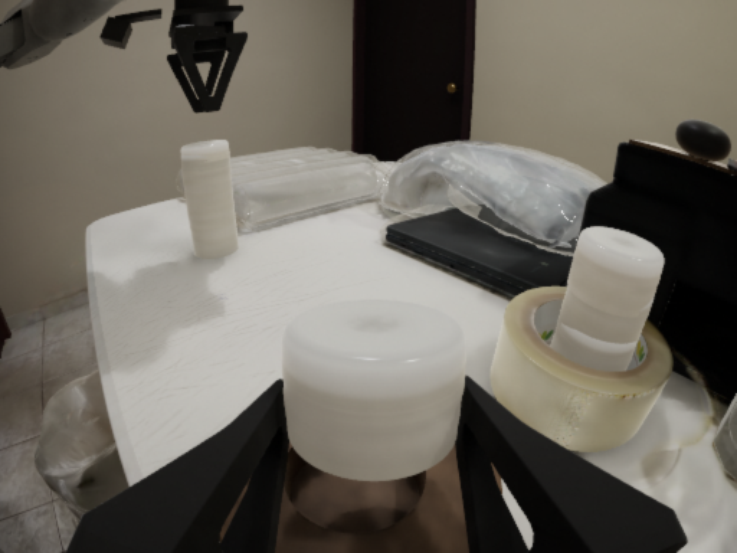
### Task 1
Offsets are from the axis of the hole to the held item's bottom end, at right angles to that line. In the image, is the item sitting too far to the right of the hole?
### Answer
Yes
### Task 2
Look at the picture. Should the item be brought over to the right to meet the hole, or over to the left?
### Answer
left
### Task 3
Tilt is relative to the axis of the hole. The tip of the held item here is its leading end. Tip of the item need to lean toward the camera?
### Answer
No
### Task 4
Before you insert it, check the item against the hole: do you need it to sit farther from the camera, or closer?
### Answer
Farther
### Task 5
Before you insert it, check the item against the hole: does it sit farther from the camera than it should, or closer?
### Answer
Closer
